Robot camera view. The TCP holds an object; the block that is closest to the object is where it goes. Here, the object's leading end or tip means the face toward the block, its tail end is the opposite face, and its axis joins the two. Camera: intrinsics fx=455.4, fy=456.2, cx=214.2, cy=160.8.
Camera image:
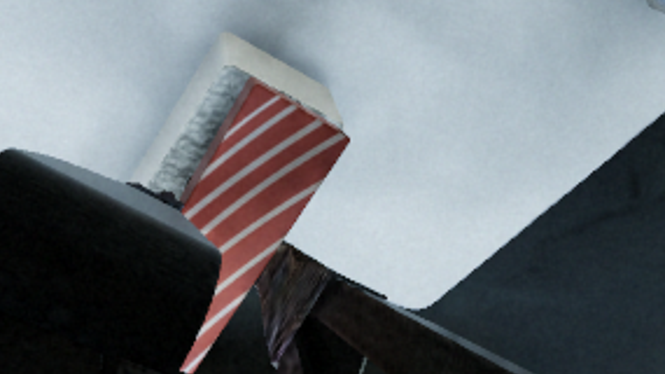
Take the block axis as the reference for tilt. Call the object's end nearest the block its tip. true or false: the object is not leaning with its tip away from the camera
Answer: false
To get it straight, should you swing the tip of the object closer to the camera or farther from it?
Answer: closer
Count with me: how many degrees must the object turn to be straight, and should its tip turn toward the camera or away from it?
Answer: 16 degrees, toward the camera.
